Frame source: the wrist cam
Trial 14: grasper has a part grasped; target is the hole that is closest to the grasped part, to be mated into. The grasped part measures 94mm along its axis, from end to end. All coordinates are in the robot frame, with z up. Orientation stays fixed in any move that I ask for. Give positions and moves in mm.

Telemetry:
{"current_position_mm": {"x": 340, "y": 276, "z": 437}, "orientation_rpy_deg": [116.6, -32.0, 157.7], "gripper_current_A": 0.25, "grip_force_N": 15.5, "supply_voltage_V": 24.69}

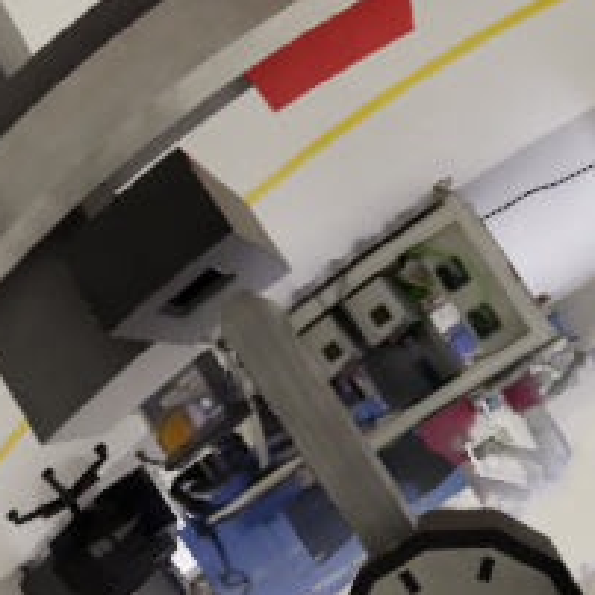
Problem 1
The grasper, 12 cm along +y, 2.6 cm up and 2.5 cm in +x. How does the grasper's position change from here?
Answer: {"x": 25, "y": 120, "z": 26}
